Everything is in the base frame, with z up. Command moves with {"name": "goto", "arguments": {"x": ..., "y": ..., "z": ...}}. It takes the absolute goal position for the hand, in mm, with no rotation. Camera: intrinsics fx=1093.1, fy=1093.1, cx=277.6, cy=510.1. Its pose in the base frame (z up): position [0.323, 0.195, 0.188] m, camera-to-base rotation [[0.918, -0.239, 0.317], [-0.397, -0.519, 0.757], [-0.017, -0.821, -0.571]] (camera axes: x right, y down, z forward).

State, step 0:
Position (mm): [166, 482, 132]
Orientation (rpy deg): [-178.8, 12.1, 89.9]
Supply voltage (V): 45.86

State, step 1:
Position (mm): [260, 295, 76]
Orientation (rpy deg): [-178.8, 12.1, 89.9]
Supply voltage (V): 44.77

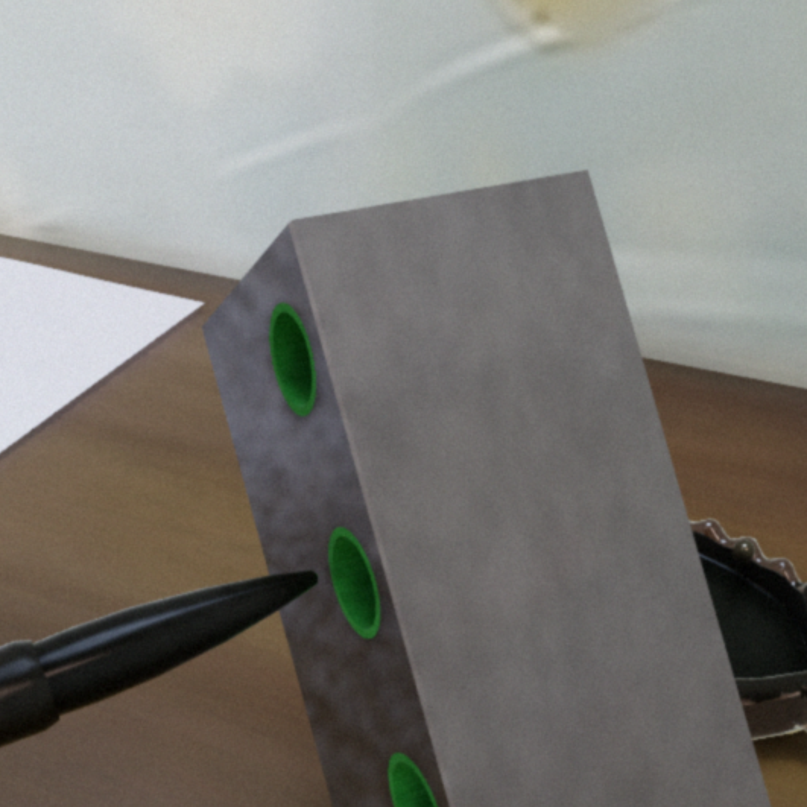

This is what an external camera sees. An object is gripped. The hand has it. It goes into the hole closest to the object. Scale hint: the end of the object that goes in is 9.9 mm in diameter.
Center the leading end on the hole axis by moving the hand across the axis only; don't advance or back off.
{"name": "goto", "arguments": {"x": 260, "y": 290, "z": 77}}
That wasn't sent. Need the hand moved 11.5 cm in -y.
{"name": "goto", "arguments": {"x": 260, "y": 180, "z": 76}}
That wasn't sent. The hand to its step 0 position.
{"name": "goto", "arguments": {"x": 166, "y": 482, "z": 132}}
